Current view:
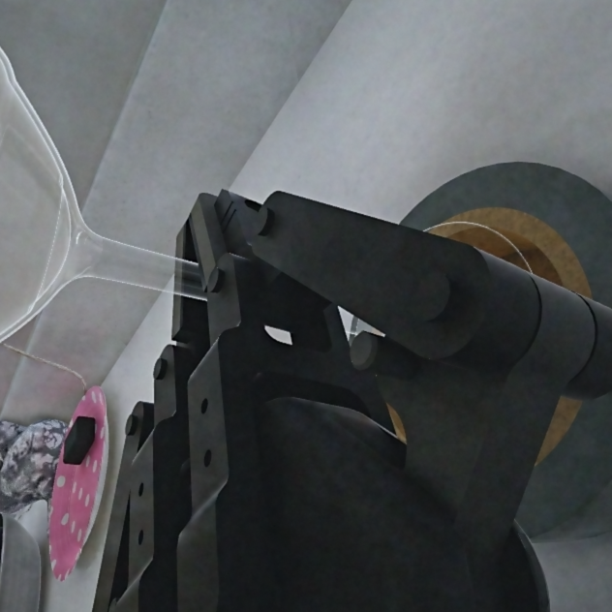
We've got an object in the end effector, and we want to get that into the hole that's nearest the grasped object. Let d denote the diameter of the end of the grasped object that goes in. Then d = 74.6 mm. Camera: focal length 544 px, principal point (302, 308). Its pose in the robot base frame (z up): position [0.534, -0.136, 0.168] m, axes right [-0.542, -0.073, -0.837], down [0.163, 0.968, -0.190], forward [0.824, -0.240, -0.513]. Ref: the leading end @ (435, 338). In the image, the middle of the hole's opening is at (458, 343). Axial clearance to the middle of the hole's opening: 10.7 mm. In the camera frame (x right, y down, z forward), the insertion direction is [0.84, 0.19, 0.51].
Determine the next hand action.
It's lined up and straight, so slide it straight in.
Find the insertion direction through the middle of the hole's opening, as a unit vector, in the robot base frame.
[0.00, 0.00, -1.00]
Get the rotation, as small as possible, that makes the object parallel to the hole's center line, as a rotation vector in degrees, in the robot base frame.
[0, 2, 0]
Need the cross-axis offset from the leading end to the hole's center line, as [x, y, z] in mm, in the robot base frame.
[0.2, -0.3, 0.0]
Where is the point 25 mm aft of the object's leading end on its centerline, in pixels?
(375, 324)
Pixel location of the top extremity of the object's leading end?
(462, 223)
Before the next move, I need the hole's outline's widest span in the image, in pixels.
243
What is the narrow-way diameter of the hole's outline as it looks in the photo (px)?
189
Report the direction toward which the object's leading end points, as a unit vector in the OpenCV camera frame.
[0.82, 0.19, 0.54]
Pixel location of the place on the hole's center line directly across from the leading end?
(435, 337)
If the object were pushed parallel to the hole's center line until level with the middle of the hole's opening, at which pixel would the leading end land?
(458, 344)
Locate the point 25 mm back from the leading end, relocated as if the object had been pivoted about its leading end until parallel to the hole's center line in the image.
(374, 324)
